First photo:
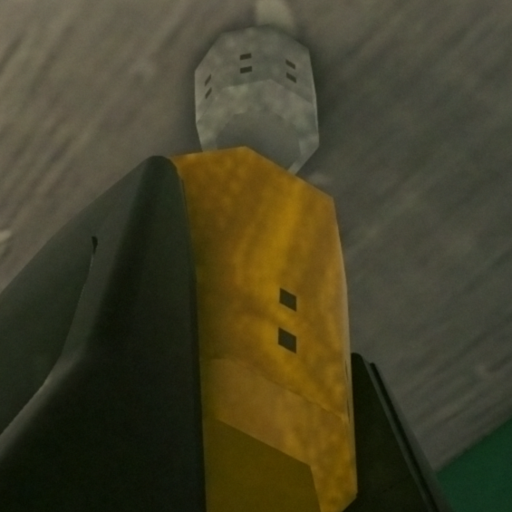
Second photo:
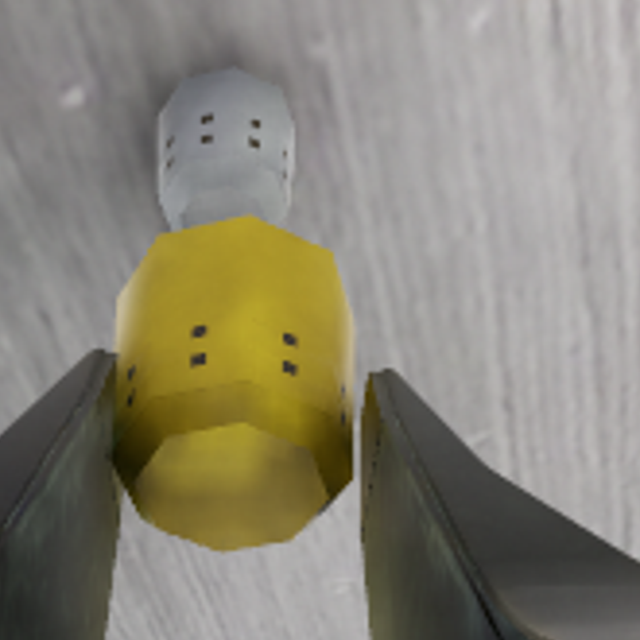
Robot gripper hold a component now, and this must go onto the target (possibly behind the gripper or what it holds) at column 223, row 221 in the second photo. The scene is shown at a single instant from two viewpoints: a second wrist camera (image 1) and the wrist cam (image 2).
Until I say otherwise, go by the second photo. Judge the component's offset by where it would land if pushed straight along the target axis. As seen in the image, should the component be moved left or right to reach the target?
Left
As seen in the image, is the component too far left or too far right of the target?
Too far right
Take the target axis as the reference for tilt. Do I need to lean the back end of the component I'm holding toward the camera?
No.
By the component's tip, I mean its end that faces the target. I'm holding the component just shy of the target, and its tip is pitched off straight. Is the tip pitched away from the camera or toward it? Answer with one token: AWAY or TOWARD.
AWAY
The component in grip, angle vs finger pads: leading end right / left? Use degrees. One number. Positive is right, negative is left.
-0.2
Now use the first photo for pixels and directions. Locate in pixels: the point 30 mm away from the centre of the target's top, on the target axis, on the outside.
(265, 307)
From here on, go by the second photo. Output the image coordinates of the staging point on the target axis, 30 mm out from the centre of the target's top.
(217, 397)
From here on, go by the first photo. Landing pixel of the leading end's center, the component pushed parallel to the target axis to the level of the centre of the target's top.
(223, 154)
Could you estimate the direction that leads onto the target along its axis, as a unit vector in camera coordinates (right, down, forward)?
[0.09, -0.50, 0.86]
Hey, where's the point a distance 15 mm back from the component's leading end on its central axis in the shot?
(208, 360)
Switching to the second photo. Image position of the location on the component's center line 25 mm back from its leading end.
(232, 469)
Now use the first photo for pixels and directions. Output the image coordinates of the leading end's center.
(219, 249)
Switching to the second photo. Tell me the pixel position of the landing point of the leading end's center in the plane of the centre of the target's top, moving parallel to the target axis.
(238, 195)
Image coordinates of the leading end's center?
(236, 307)
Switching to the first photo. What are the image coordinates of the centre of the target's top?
(258, 146)
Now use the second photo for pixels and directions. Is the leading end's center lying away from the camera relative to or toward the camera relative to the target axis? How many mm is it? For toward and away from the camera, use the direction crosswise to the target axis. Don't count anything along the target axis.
toward, 4.2 mm
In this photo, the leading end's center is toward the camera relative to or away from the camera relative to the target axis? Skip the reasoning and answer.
toward
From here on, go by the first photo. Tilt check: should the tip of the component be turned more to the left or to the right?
left
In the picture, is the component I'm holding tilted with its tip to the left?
No
